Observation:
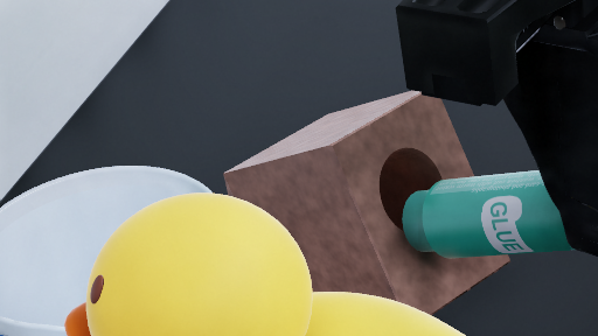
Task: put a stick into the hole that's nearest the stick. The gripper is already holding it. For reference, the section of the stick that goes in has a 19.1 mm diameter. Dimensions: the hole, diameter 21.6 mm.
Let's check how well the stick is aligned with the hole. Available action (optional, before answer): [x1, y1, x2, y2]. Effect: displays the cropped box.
[310, 50, 590, 330]
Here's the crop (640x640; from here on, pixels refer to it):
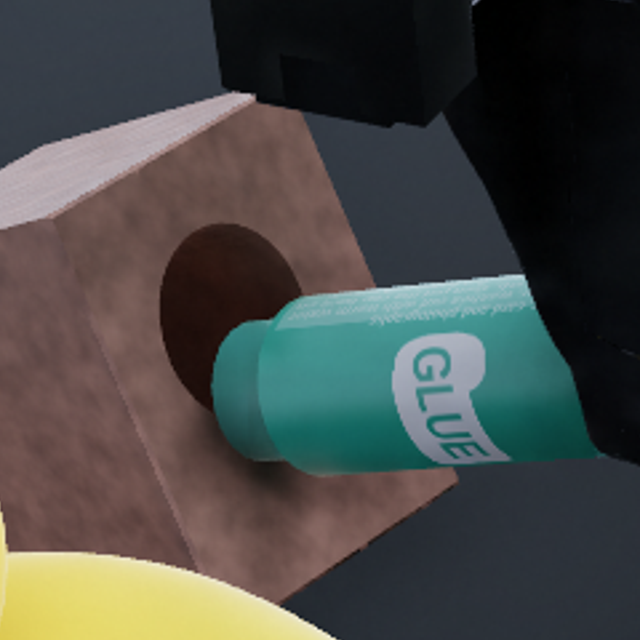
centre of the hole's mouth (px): (235, 322)
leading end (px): (258, 391)
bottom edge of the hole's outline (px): (257, 420)
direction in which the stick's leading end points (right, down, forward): [-0.71, 0.08, 0.70]
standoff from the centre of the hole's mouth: 1.8 mm
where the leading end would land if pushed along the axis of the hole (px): (247, 393)
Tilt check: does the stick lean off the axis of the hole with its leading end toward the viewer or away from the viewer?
toward
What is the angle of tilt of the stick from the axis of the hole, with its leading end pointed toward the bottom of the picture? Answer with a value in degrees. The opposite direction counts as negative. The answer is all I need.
-5.6
